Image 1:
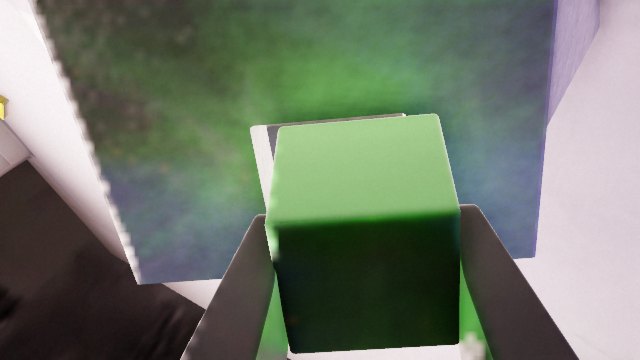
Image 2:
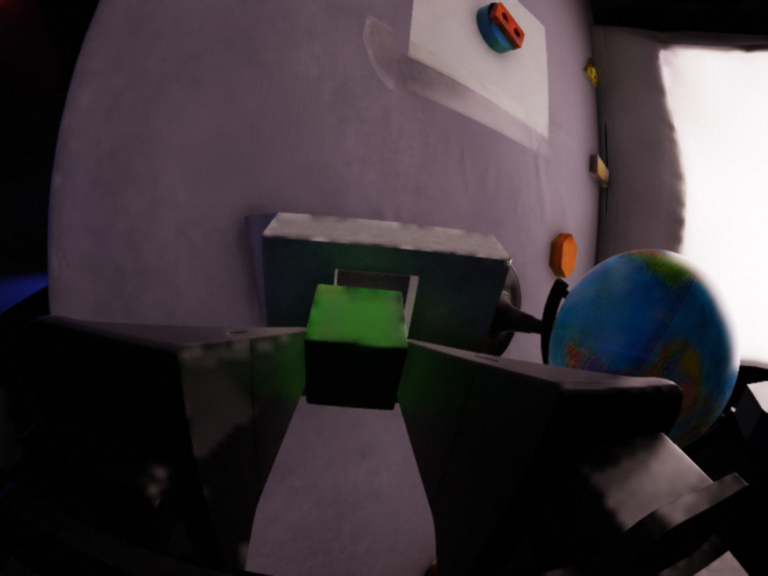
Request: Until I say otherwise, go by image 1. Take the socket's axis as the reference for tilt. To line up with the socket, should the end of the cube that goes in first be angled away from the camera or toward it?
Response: toward
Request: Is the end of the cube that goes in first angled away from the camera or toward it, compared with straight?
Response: away
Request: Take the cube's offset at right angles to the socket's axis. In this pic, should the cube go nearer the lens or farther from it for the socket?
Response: Farther
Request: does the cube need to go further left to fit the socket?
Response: yes
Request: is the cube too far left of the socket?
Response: no
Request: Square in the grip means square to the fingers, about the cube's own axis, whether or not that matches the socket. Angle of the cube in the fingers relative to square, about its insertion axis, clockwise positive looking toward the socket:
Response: -2°
